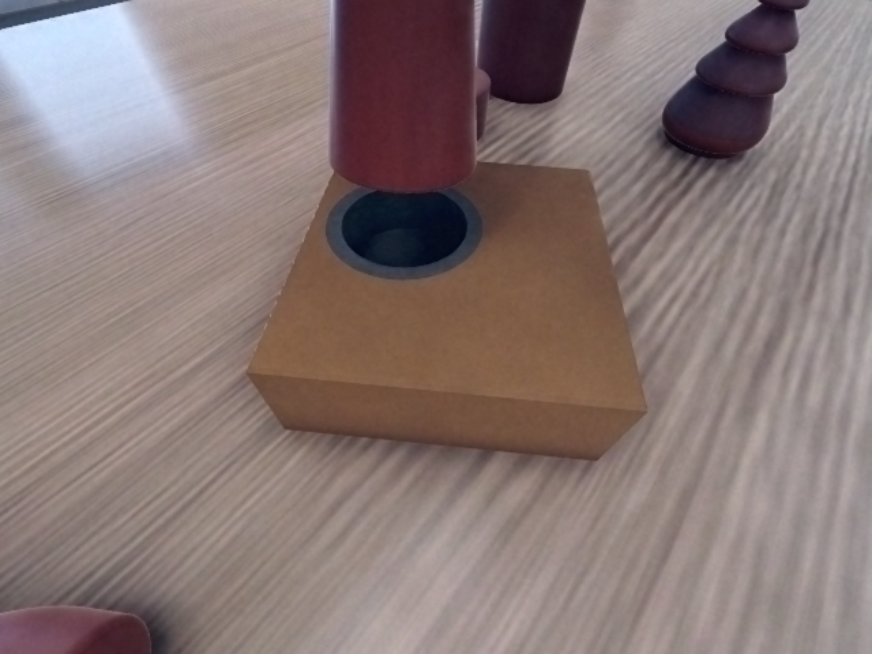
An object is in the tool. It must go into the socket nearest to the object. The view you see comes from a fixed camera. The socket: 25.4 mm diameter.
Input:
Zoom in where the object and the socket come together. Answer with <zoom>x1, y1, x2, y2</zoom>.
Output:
<zoom>130, 0, 590, 460</zoom>
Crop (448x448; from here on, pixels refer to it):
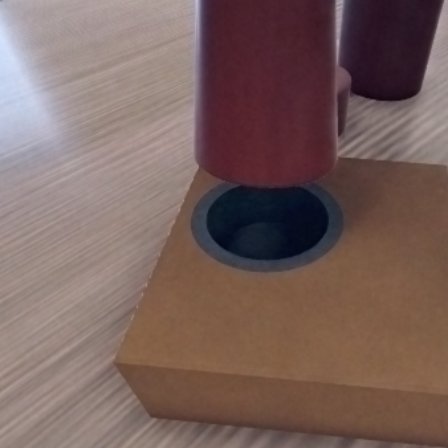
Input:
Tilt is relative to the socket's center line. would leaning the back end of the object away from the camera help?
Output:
no
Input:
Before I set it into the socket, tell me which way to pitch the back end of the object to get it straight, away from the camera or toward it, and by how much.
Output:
Toward the camera by 7°
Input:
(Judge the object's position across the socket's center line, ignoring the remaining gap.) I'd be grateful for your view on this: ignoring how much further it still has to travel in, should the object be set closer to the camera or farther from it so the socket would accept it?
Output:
farther
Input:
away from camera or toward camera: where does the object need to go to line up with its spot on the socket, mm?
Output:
away from camera, 3.8 mm
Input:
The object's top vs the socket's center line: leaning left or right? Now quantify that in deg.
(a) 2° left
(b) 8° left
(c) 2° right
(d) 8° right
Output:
c
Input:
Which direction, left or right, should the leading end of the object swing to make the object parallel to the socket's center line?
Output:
Right
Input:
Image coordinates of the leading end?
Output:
(266, 154)
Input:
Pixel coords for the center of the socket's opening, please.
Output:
(267, 217)
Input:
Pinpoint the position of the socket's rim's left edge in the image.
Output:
(206, 218)
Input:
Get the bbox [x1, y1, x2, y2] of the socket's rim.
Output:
[206, 181, 328, 260]
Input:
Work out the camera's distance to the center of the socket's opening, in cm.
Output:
8.5 cm
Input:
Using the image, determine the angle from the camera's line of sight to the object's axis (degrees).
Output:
67°
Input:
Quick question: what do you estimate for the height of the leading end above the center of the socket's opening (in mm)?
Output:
16.2 mm
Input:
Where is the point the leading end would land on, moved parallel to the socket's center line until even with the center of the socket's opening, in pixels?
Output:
(269, 228)
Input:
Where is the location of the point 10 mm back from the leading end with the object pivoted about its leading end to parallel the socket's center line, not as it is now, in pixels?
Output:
(263, 92)
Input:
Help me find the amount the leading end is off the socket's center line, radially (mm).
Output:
3.8 mm
